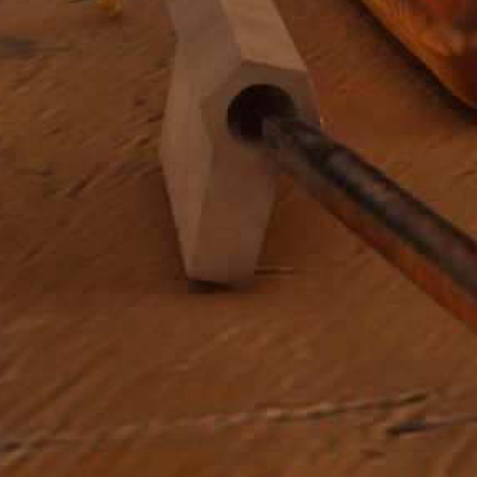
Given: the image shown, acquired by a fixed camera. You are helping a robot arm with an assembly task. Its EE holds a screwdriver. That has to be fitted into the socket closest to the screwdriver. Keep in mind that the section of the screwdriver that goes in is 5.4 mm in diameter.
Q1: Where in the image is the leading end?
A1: [266, 122]
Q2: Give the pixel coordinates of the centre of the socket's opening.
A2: [262, 117]
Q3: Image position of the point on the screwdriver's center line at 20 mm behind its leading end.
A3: [350, 187]
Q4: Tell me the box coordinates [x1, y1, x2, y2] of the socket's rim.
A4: [226, 83, 297, 151]
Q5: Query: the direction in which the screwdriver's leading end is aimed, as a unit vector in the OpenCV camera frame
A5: [-0.40, -0.30, 0.87]
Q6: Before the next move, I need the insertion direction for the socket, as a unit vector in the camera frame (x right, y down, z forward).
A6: [-0.19, -0.35, 0.92]
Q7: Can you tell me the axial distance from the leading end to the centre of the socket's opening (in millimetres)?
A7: 0.9
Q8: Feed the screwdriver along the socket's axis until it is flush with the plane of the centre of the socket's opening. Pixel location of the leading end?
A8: [265, 119]
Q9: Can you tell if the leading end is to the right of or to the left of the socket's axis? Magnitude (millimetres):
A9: 0.2 mm right
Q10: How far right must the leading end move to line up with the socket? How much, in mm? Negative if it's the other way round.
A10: -0.2
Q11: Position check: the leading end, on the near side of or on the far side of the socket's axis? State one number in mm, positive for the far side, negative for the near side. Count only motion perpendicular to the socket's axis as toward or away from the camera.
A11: 0.3
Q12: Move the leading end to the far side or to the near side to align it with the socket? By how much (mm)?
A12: 0.3 mm to the near side
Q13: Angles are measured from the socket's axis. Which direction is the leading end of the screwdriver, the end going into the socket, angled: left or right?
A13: left
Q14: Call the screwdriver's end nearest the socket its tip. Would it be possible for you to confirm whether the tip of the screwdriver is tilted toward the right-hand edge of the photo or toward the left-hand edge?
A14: It is tilted toward the left-hand edge.
